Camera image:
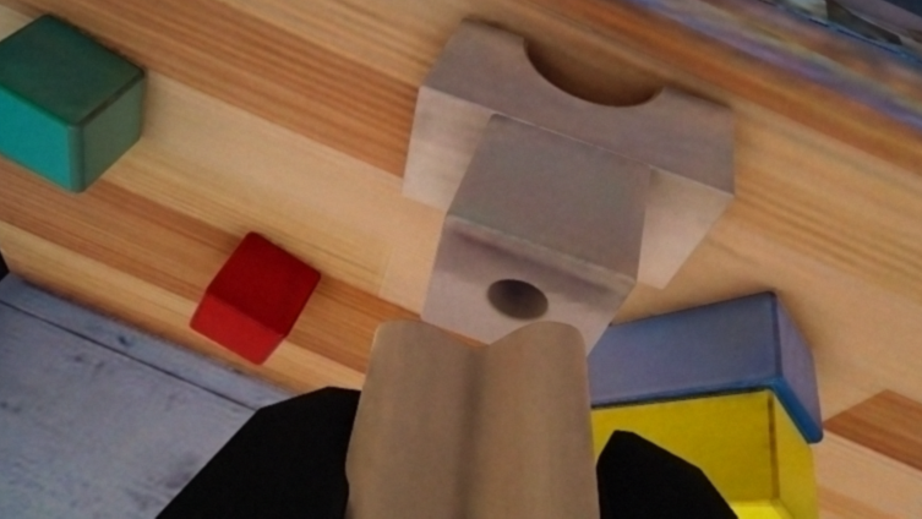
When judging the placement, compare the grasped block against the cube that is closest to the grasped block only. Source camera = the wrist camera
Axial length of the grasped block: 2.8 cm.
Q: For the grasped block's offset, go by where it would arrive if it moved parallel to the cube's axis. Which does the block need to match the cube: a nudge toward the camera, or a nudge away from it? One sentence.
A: It needs a nudge away from the camera.
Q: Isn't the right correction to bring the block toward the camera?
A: No
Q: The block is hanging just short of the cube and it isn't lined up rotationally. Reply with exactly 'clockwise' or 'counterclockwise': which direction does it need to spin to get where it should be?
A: clockwise
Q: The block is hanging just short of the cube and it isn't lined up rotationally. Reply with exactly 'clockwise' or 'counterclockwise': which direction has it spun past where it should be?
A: counterclockwise
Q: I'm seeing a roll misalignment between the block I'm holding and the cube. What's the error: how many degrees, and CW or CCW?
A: 17° CCW
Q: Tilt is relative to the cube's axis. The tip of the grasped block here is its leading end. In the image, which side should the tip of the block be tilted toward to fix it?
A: Right
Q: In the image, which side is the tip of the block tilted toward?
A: Left
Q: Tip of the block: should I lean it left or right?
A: Right.
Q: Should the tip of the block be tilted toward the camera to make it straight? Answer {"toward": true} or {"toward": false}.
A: {"toward": true}
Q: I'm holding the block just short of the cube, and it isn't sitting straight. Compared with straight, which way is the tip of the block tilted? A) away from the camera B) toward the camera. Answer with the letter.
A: A
